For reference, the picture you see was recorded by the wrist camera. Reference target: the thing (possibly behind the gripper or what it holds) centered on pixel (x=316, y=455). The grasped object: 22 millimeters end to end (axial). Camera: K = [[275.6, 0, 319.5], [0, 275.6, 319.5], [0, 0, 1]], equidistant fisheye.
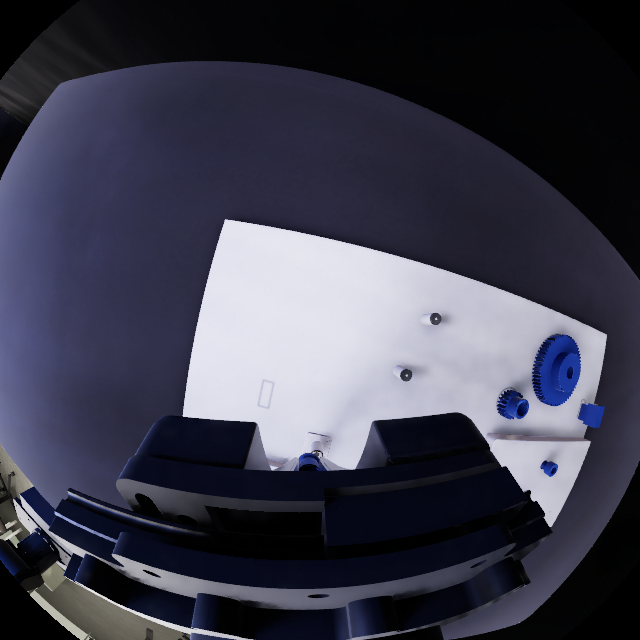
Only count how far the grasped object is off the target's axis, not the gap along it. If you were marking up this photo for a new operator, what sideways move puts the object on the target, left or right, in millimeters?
Right, 5 mm

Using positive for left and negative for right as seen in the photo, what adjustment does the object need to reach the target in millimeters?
-5 mm

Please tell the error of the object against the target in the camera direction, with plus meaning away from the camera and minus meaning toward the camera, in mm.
-1 mm

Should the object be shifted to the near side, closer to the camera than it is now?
No
